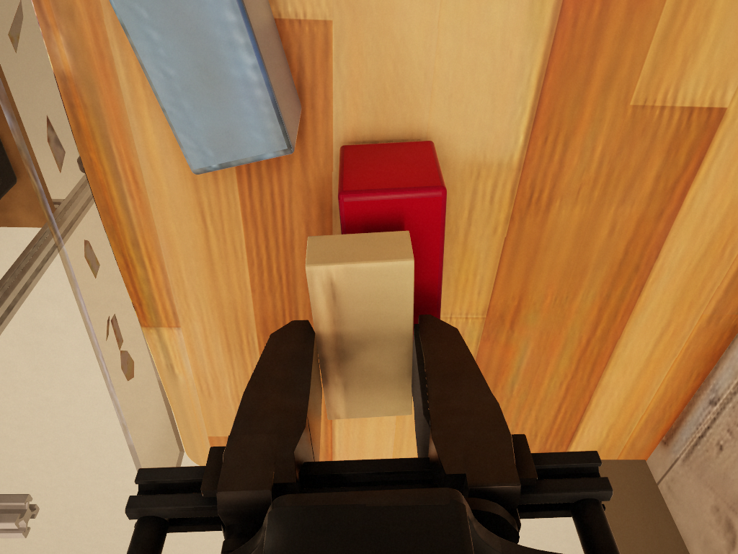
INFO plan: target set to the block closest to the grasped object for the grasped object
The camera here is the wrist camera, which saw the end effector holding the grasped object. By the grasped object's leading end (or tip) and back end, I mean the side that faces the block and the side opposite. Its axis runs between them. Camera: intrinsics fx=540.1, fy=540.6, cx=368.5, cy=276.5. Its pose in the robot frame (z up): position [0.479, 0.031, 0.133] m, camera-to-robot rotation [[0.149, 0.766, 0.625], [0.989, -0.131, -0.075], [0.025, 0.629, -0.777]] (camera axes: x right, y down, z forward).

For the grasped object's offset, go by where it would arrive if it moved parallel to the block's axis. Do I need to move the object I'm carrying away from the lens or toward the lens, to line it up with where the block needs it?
I need to move it toward the lens.
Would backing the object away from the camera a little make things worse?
Yes
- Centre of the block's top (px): (394, 282)
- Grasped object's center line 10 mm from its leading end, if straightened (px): (364, 343)
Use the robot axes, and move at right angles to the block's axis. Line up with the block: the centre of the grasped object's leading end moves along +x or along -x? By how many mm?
3.0 mm -x
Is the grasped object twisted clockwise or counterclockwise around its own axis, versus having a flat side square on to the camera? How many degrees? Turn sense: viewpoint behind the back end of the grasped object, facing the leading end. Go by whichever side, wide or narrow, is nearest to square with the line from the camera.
0.6° counterclockwise
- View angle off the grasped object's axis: 43.8°
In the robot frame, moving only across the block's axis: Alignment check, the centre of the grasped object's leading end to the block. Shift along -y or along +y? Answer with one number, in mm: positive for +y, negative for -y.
9.7
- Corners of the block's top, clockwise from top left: (336, 195), (448, 189), (440, 350), (351, 354)
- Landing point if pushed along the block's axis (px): (363, 293)
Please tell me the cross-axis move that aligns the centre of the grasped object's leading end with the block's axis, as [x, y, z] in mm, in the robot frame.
[-3.0, 9.7, 0.0]
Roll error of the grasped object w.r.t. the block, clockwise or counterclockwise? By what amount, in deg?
0.2° clockwise
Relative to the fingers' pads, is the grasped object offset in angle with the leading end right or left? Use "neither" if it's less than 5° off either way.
neither
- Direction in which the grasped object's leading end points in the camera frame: [-0.04, -0.63, 0.77]
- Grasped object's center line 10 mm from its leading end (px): (365, 344)
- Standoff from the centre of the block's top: 10.6 mm
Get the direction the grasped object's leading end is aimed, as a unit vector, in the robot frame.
[-0.01, -0.02, -1.00]
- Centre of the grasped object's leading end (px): (363, 318)
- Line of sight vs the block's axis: 39.7°
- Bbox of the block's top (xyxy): [336, 189, 448, 354]
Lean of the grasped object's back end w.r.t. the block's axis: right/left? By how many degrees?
0.9° right
